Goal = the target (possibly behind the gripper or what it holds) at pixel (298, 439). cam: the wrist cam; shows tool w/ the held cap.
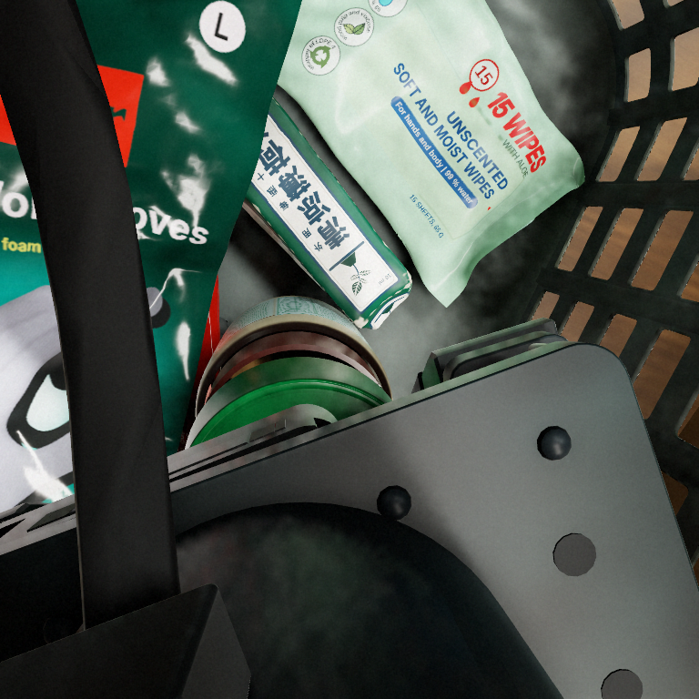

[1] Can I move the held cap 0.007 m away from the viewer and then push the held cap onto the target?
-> No. That move goes the wrong way. Shift the held cap 0.007 m toward the viewer. Then push it straight on.
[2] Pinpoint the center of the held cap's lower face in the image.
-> (300, 466)
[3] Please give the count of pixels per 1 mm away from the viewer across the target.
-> 3.1
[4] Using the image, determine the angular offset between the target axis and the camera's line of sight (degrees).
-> 22 degrees
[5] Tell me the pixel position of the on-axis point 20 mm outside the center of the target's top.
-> (300, 467)
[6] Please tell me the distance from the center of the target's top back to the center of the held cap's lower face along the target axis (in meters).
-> 0.004 m
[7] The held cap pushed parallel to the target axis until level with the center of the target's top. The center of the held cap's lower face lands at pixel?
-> (299, 460)
